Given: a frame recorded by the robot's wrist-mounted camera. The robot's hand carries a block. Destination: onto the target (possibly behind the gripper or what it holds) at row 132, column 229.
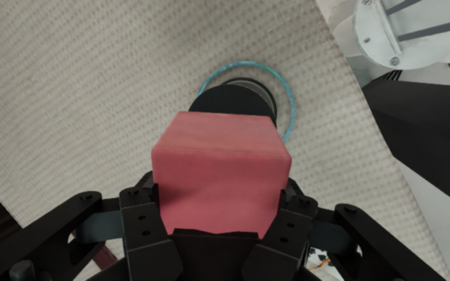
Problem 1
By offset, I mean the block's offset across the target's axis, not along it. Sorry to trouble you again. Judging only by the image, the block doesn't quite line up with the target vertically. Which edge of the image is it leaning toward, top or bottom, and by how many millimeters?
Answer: Bottom, 11 mm
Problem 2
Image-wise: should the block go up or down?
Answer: Up
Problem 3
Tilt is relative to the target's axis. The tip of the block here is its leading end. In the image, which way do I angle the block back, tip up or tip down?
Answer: Tip down
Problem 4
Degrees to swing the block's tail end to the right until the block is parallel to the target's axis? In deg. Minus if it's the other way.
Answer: -10
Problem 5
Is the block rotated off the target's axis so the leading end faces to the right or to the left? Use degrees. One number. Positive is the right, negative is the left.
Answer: -10
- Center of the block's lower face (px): (220, 154)
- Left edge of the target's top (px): (184, 130)
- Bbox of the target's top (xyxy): [184, 84, 277, 175]
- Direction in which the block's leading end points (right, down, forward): [0.01, -0.39, 0.92]
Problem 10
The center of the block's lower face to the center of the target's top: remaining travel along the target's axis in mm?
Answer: Hard to tell at this size: roughly 12 to 34 mm. A closer look would settle it.
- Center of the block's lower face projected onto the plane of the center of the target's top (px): (226, 143)
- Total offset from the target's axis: 11 mm
